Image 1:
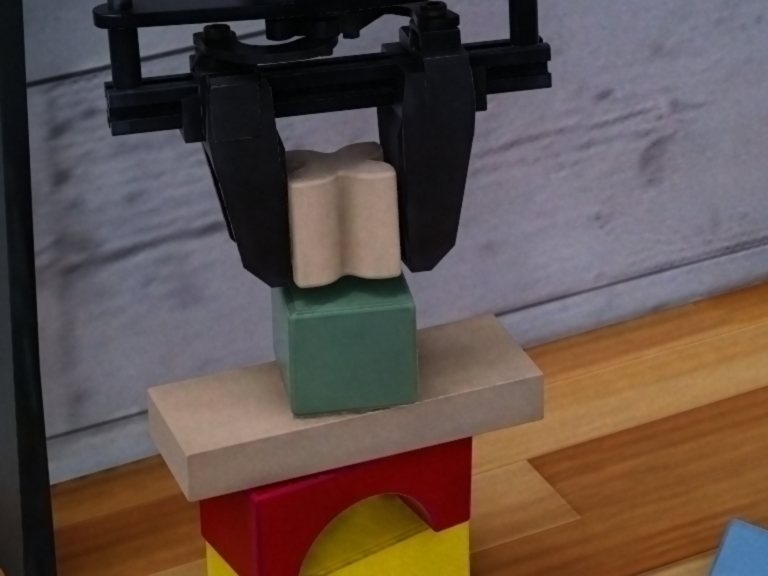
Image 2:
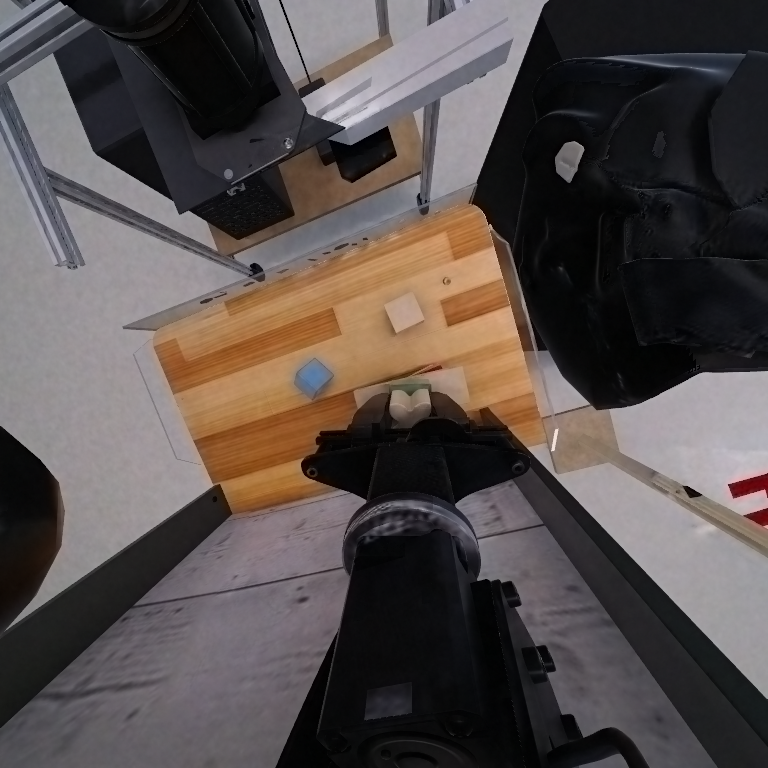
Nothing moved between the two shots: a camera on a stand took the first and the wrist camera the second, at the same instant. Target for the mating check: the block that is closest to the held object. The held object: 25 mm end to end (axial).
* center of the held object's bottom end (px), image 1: (341, 265)
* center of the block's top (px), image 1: (340, 274)
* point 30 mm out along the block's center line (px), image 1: (338, 159)
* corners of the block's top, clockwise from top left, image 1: (269, 250), (390, 237), (415, 300), (288, 314)
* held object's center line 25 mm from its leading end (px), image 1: (335, 161)
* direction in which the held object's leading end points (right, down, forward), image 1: [0.05, 0.93, 0.36]
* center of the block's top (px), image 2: (410, 405)
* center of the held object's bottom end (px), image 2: (410, 405)
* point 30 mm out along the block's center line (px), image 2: (410, 416)
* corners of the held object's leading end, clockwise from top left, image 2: (391, 389), (428, 388), (428, 422), (393, 422)
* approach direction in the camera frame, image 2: [0.11, -0.14, 0.98]
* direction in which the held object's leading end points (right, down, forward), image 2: [0.09, -0.31, 0.94]
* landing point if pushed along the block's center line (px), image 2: (410, 405)
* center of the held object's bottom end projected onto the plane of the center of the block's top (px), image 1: (342, 274)
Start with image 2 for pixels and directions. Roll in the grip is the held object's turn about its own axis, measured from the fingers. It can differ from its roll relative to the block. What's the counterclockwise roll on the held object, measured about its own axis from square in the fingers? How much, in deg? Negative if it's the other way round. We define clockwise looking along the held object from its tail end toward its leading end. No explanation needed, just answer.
-1
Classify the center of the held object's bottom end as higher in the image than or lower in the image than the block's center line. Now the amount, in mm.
0.0 mm
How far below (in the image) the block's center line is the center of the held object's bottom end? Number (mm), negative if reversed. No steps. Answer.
0.0
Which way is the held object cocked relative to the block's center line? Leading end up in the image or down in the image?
up
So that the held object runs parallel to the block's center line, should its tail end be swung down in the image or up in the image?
up
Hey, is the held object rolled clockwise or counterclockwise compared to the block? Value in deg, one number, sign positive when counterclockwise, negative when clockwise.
0
